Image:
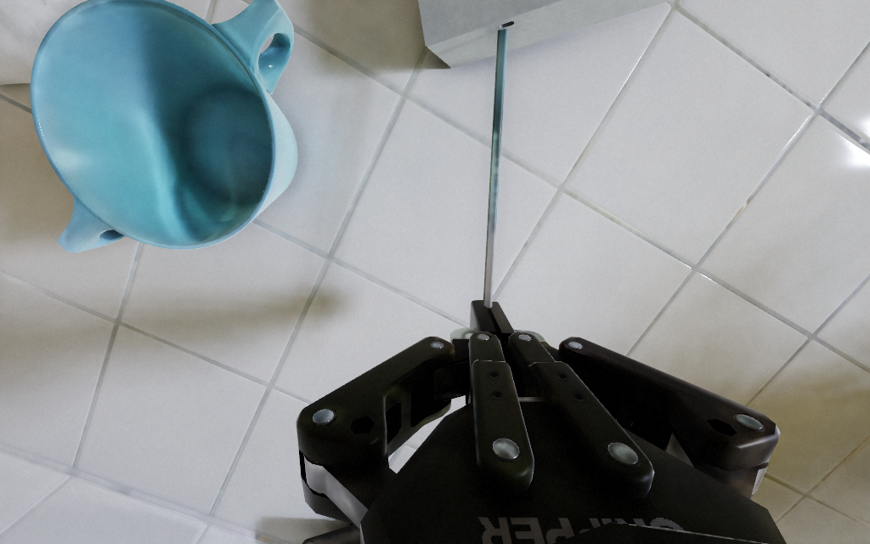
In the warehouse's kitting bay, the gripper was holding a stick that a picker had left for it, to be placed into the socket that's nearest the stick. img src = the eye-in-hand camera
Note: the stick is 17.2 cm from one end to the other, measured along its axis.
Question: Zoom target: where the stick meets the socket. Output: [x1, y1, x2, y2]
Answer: [450, 10, 550, 110]
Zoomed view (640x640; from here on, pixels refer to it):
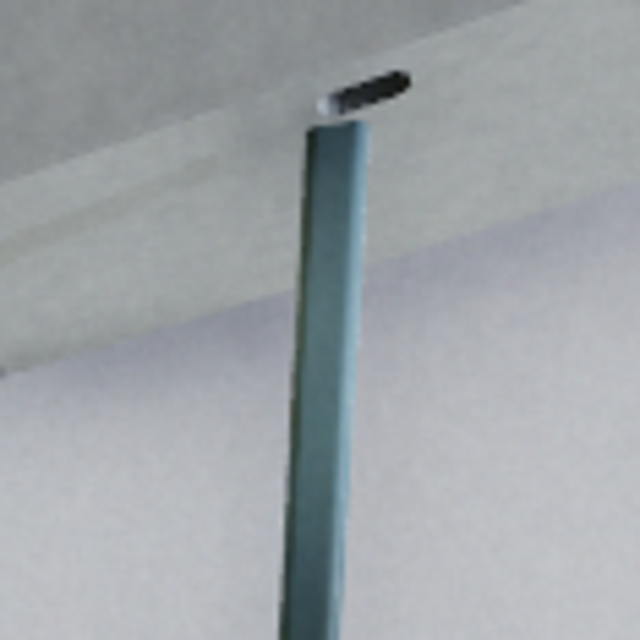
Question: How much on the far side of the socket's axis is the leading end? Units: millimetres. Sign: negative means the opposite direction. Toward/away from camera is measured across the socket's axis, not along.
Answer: 1.7
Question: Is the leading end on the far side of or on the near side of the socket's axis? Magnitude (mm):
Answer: Far side, 1.7 mm
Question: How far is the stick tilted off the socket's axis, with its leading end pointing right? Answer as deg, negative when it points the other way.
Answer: 9.3
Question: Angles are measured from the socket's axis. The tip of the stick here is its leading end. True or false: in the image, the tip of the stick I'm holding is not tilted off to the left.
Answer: True
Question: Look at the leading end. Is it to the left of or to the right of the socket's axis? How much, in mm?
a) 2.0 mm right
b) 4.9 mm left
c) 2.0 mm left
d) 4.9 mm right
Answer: c
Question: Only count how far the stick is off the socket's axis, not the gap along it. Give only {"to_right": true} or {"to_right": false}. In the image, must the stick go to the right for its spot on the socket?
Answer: {"to_right": true}
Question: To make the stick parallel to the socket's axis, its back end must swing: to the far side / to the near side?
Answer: Far side
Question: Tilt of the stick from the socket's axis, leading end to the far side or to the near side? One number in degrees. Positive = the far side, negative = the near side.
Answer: 11.9
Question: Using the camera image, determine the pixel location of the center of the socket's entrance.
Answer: (364, 94)
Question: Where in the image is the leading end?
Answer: (337, 134)
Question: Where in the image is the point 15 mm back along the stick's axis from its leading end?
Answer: (324, 366)
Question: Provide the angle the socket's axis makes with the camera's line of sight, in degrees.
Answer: 71.5 degrees
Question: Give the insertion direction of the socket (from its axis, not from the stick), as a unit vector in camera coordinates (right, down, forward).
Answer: [-0.17, -0.95, -0.28]
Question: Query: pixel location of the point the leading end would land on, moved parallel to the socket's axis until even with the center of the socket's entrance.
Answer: (335, 113)
